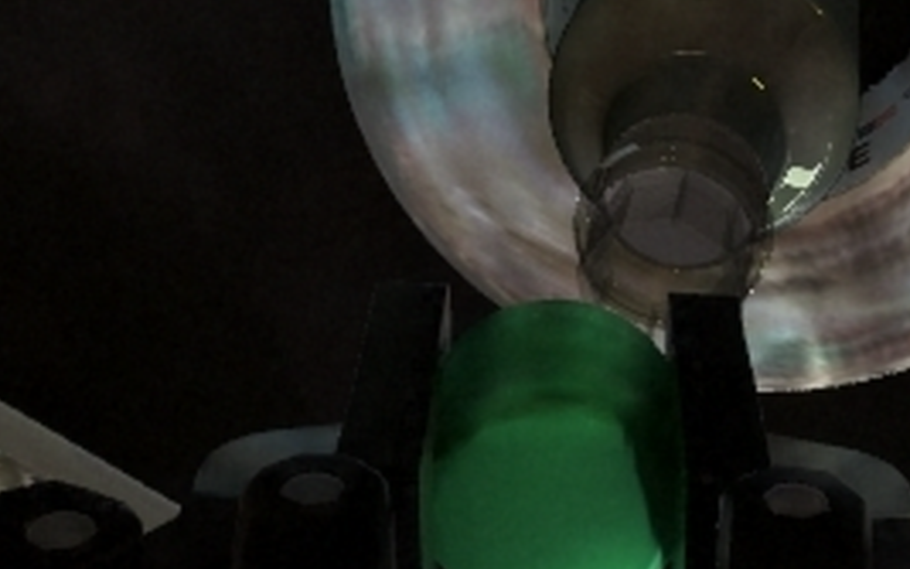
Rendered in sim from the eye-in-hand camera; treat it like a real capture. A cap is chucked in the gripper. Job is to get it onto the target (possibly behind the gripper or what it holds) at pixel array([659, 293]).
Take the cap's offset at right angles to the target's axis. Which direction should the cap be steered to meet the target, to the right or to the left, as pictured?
It should be steered to the right.
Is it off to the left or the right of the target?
left
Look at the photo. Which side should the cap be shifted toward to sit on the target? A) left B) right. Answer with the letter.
B
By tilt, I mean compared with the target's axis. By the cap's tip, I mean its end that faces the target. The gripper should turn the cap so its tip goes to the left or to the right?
So the tip goes to the right.
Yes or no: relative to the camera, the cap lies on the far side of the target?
No
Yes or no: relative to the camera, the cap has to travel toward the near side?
No
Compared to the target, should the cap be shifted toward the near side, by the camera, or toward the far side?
Toward the far side, 1 mm.
